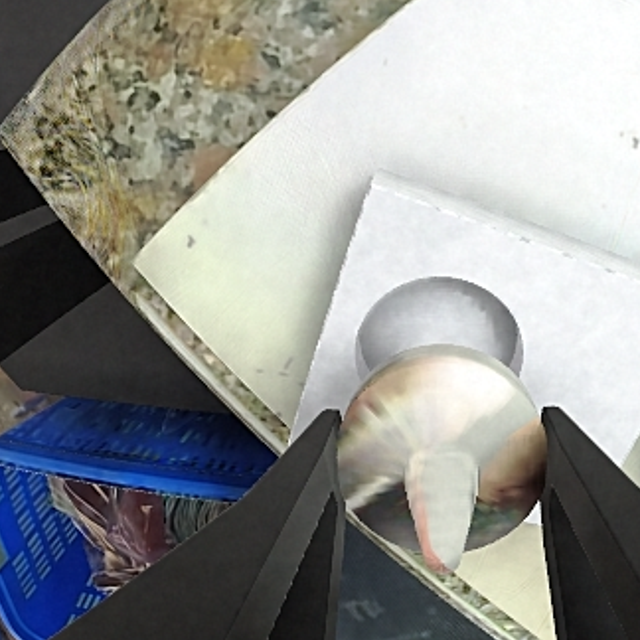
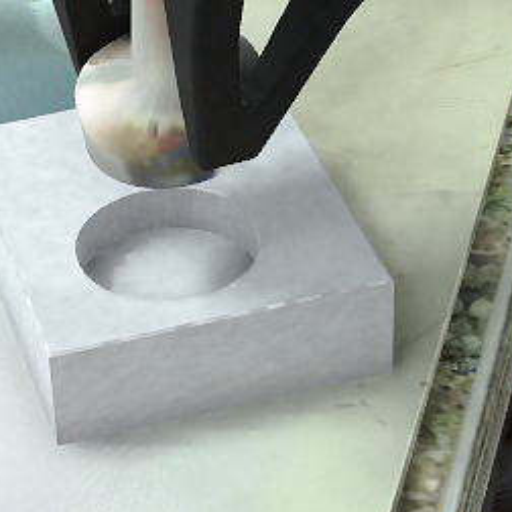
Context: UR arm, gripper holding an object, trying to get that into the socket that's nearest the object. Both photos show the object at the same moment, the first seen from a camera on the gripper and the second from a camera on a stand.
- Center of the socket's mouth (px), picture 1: [439, 357]
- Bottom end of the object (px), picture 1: [441, 436]
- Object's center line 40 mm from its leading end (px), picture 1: [442, 556]
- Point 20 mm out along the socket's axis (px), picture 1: [440, 400]
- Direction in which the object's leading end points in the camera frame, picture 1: [-0.02, -0.15, 0.99]
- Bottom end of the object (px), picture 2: [176, 128]
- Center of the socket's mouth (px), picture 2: [167, 243]
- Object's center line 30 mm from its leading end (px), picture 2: [153, 11]
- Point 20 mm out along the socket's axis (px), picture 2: [162, 164]
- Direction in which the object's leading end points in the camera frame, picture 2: [0.22, 0.68, 0.70]
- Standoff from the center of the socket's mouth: 27 mm
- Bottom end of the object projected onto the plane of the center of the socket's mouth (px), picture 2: [182, 235]
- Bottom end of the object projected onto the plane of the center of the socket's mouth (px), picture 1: [439, 373]
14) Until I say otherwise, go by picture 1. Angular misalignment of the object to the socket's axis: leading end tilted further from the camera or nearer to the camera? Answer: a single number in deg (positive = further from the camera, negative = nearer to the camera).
8
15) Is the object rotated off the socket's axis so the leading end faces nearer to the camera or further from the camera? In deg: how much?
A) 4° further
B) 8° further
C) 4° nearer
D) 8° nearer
B
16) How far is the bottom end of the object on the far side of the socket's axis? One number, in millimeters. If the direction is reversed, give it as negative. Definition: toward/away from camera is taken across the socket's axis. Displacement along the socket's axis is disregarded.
4
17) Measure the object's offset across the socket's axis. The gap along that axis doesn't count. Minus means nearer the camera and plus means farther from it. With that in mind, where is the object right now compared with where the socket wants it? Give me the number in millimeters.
+4 mm
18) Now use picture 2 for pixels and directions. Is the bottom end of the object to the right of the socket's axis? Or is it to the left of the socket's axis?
Right
